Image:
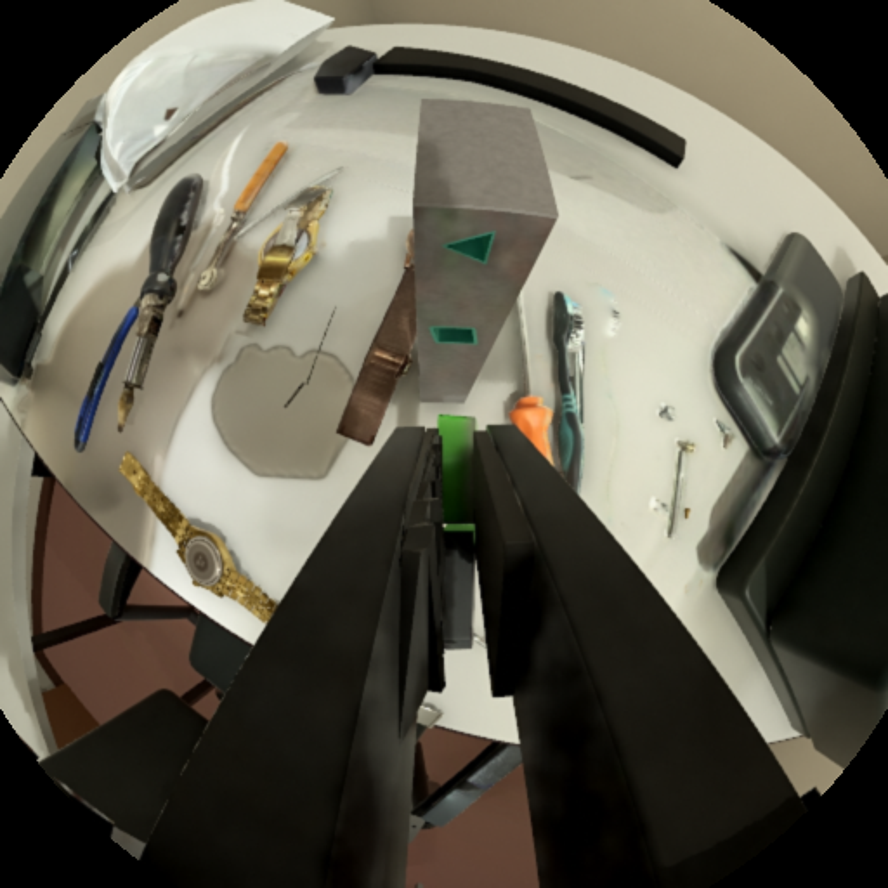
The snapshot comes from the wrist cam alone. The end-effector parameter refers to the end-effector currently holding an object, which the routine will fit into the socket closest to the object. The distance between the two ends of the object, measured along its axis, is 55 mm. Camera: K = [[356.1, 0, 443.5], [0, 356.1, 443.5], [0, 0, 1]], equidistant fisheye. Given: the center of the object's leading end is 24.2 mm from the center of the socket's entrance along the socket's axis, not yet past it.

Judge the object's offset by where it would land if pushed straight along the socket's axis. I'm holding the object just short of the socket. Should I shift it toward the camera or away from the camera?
I should shift it away from the camera.

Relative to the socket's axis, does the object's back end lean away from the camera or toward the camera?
toward

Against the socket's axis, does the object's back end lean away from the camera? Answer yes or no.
no

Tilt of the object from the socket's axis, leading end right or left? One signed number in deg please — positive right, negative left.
0

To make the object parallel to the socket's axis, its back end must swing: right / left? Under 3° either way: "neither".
neither

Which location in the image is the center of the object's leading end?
(458, 417)

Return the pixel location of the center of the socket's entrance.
(454, 335)

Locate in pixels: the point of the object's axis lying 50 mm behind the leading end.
(456, 627)

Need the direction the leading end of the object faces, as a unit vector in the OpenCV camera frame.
[0.01, -0.98, 0.22]

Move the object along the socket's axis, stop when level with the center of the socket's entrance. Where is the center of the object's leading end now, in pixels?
(457, 325)
